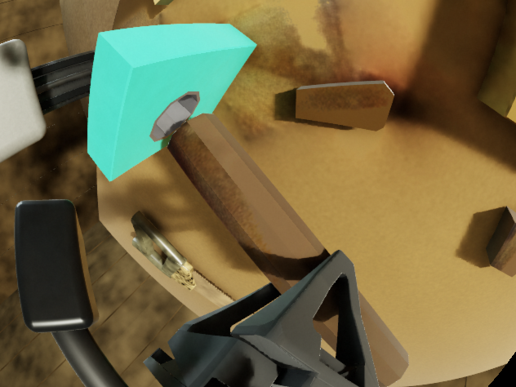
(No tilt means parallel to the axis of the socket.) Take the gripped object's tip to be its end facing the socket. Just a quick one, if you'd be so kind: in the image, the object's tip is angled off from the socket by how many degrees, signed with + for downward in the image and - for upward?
-7°

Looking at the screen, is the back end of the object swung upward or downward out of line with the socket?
downward

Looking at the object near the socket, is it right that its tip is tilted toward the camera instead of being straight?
No

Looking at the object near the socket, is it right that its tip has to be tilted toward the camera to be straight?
Yes

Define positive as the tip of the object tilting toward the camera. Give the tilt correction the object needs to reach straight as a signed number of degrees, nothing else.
10
